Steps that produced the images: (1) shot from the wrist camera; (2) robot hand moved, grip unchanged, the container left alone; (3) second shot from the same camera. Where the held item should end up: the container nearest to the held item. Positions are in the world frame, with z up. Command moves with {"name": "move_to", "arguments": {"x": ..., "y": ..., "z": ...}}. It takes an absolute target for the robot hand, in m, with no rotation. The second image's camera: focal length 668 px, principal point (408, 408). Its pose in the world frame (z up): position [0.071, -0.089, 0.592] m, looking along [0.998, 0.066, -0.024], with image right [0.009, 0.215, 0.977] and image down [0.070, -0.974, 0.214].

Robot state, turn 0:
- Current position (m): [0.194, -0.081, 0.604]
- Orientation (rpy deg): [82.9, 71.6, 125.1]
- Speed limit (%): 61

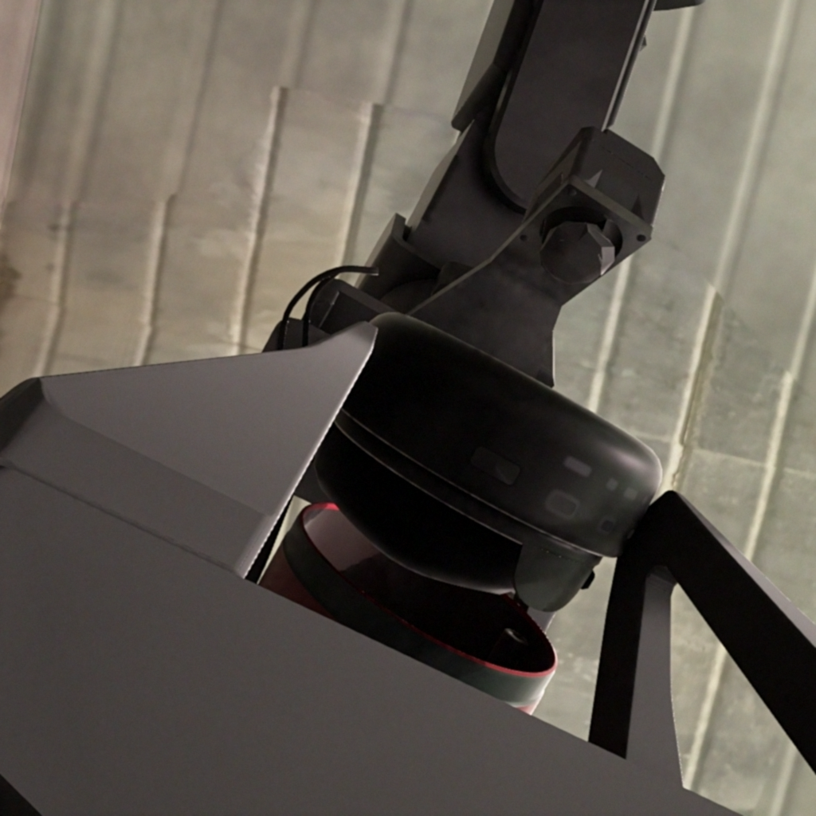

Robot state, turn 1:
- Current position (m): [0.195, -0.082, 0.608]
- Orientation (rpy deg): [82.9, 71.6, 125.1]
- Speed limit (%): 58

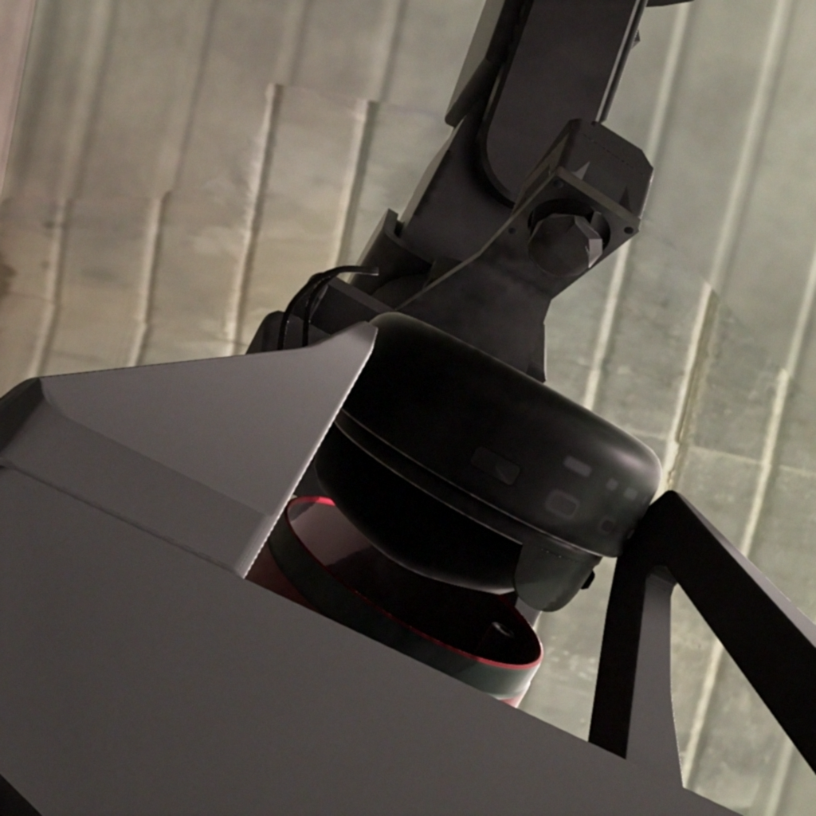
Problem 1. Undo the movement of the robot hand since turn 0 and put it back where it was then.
{"name": "move_to", "arguments": {"x": 0.194, "y": -0.081, "z": 0.604}}

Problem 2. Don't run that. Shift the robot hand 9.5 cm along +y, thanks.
{"name": "move_to", "arguments": {"x": 0.195, "y": 0.013, "z": 0.608}}
